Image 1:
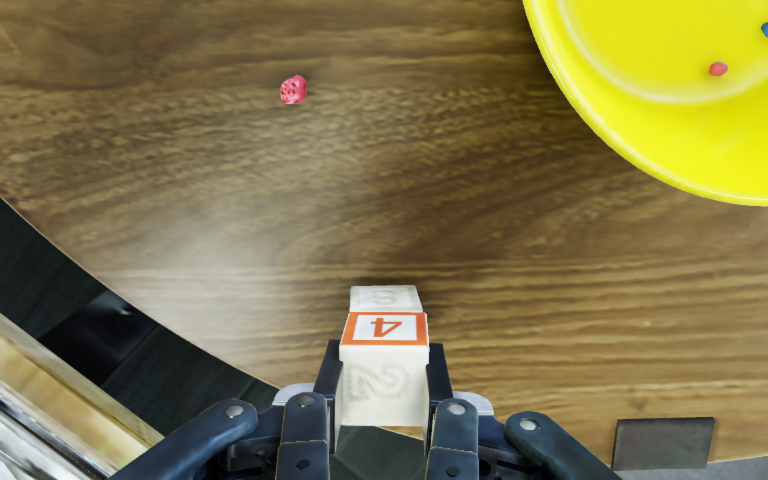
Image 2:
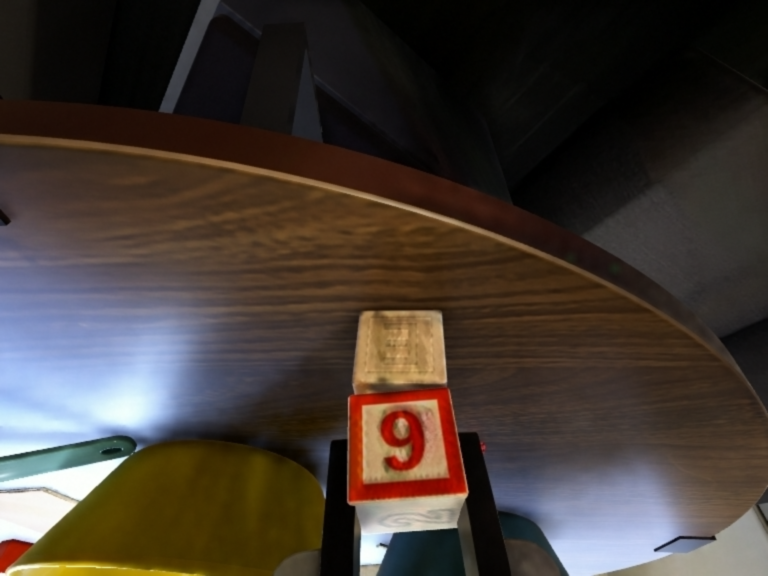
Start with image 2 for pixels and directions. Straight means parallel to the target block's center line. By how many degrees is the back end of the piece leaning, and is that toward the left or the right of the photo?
5°, toward the right.
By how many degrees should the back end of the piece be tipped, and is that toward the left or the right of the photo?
5°, toward the left.
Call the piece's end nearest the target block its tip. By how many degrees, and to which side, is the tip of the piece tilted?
5° to the left
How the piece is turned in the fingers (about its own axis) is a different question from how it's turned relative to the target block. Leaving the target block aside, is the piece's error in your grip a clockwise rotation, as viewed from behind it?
No
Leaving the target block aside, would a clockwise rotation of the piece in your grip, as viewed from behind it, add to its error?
No
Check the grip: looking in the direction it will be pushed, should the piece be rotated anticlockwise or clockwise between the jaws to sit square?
It should be rotated clockwise between the jaws.
